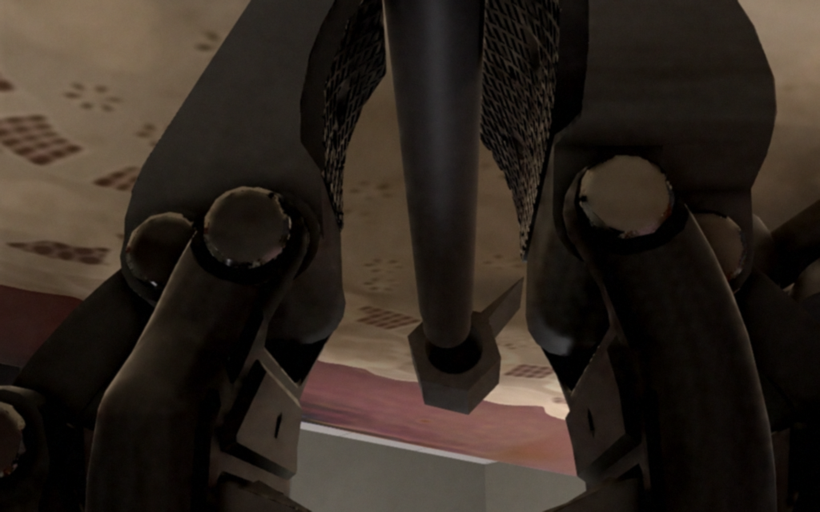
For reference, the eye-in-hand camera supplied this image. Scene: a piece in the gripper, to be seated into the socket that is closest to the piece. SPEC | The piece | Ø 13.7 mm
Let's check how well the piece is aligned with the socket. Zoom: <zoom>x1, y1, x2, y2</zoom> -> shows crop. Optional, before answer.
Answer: <zoom>370, 240, 550, 420</zoom>
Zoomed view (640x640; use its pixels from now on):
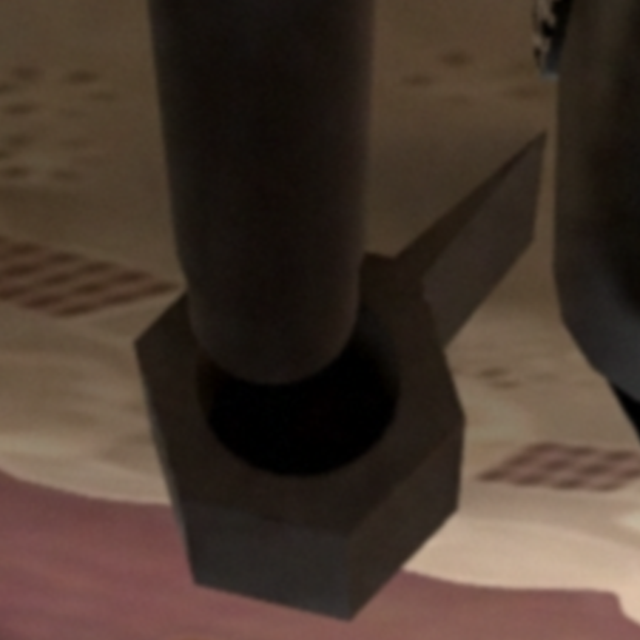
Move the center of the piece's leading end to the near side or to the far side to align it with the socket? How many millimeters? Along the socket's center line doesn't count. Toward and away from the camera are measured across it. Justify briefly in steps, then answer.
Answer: Leading end at [272, 306], socket at [298, 376]
Gap along the axis ≈ 9.7 mm
Pushed straight in, it lands at [276, 346]
Its miss has a component of 32.1 px to the far side
Scale that way ≈ 12.18 px/mm
Offset = 32.1 / 12.18 = 2.6 mm
=> Near side, 2.6 mm
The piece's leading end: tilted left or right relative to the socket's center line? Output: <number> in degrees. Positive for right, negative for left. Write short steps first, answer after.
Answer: Leading end at [272, 306]
50 mm back along its center line: [263, 56]
If it were straight, that would be at [252, 45]
The difference has a component of 10.2 px right
At about 15.96 px/mm, that's 10.2 / 15.96 = 0.6 mm
Its back end leans asin(0.6 / 50) = 1° that way, so its leading end points left
=> -1
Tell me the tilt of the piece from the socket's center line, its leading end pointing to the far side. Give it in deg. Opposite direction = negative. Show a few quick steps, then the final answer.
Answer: If it were straight, the piece would be seen about 19° from end-on
It's seen about 18° from end-on
Its back end leans 19 - 18 = 1° to the near side, so its leading end points to the far side
=> 1
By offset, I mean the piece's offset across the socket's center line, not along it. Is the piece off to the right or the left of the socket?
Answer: It's off to the left.
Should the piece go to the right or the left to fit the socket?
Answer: It should go to the right.
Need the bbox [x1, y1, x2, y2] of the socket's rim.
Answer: [196, 280, 400, 475]
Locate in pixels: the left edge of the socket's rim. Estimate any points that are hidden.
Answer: [195, 383]
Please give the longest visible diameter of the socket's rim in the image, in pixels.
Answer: 205 px
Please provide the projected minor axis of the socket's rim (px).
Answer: 195 px
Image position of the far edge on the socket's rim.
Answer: [291, 279]
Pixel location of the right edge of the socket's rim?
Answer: [401, 370]
